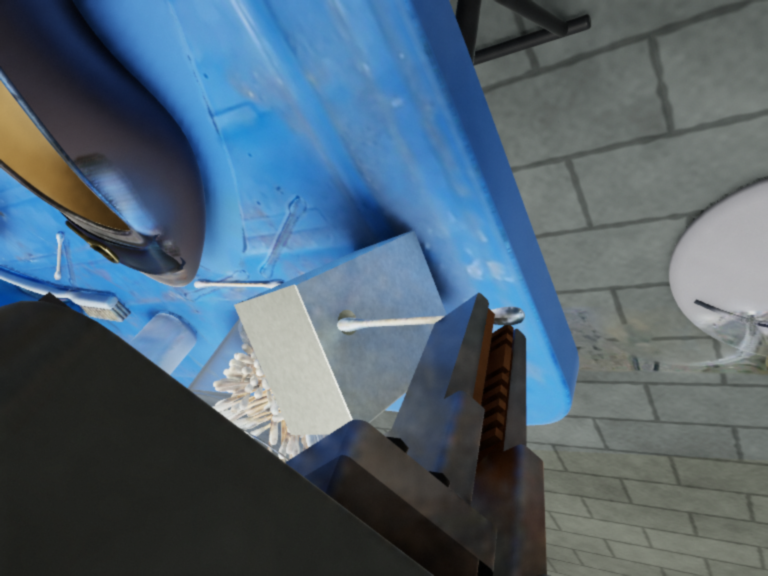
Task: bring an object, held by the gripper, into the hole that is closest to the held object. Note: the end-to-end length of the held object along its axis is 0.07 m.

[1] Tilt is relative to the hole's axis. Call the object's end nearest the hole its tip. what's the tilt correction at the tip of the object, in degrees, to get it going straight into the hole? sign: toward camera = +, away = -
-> +4°

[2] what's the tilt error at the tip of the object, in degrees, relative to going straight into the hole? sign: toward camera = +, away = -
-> -4°

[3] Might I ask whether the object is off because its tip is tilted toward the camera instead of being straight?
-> No

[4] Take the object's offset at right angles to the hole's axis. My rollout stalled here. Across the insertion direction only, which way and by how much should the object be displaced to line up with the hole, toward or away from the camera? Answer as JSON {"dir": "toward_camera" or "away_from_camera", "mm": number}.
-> {"dir": "away_from_camera", "mm": 5}

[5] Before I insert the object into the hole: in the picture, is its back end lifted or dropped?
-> Dropped
